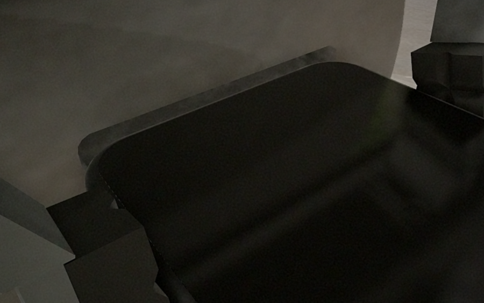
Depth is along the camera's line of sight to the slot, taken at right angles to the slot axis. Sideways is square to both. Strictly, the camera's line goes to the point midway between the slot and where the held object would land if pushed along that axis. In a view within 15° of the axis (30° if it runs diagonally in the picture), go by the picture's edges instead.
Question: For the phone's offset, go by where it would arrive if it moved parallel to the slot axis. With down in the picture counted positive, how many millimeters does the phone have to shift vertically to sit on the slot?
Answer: -3 mm

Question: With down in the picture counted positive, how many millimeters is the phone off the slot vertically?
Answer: 3 mm

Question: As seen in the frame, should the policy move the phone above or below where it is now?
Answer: Above

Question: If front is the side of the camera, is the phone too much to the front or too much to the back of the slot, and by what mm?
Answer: Too much to the front, 2 mm.

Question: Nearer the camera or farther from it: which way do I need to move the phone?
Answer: Farther from it.

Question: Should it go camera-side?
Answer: No.
